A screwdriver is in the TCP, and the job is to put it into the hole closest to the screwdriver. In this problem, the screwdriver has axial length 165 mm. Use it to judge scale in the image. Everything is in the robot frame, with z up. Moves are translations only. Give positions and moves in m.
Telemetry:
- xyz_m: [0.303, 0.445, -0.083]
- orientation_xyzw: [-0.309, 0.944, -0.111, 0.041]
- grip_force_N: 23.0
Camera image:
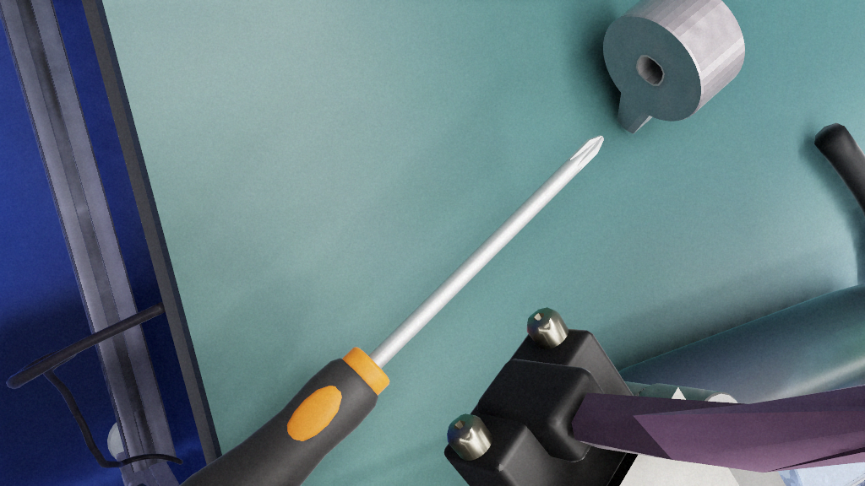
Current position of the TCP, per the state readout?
[0.303, 0.445, -0.083]

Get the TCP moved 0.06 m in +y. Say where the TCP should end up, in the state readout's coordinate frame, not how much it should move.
[0.303, 0.505, -0.083]
